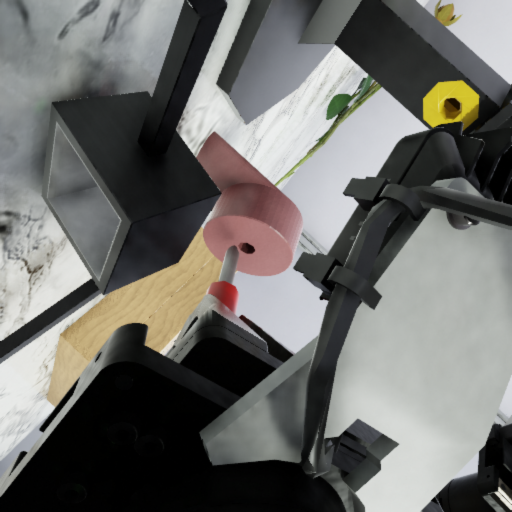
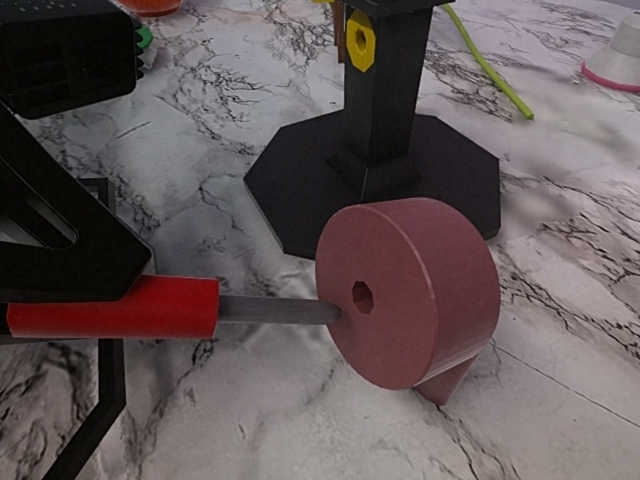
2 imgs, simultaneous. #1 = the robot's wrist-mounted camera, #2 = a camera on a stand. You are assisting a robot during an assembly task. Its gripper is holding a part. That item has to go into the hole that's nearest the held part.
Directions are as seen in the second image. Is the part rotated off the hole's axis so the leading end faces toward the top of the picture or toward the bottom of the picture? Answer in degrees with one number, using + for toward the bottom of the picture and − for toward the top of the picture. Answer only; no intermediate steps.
+17
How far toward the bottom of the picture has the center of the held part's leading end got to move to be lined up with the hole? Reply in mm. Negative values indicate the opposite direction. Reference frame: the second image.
-2.4
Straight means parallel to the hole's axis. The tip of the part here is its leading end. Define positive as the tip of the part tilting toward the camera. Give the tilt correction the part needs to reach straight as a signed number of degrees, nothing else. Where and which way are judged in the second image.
-6
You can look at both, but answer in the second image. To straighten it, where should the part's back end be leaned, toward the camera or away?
It should be leaned toward the camera.
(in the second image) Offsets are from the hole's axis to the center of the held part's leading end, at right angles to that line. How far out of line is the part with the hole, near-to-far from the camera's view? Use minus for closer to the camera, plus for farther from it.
+6.8 mm
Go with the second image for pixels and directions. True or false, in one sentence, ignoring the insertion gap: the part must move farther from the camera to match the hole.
False, it must not move farther from the camera.
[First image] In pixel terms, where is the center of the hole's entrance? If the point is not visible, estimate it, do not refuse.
(246, 248)
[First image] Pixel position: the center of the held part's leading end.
(234, 247)
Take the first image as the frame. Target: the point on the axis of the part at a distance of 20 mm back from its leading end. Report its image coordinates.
(228, 270)
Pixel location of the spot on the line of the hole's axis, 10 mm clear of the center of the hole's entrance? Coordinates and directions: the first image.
(241, 261)
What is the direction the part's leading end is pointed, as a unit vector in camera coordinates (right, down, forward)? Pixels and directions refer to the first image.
[0.11, -0.63, 0.77]
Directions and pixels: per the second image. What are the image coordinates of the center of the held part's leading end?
(340, 312)
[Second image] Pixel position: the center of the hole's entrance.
(362, 297)
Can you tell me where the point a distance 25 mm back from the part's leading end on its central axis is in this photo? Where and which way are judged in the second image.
(257, 309)
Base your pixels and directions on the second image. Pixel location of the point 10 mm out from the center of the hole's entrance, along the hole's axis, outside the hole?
(334, 305)
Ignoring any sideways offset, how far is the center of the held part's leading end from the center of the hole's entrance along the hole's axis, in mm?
4.6 mm
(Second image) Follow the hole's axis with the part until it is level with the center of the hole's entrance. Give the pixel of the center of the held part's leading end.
(352, 309)
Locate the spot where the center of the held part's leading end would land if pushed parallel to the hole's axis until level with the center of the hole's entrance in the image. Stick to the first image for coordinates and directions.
(236, 241)
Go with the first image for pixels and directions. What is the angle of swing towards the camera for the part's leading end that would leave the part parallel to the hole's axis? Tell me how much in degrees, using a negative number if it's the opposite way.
+17
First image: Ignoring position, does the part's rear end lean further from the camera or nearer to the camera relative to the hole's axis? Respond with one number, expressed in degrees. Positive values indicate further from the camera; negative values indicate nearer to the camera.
-17
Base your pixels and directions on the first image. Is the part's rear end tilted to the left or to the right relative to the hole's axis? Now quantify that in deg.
6 deg right
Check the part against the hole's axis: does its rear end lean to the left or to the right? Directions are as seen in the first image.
Right
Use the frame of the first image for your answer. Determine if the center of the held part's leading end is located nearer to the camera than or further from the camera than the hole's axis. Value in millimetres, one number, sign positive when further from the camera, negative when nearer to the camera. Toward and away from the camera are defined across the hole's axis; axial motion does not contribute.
-2.6
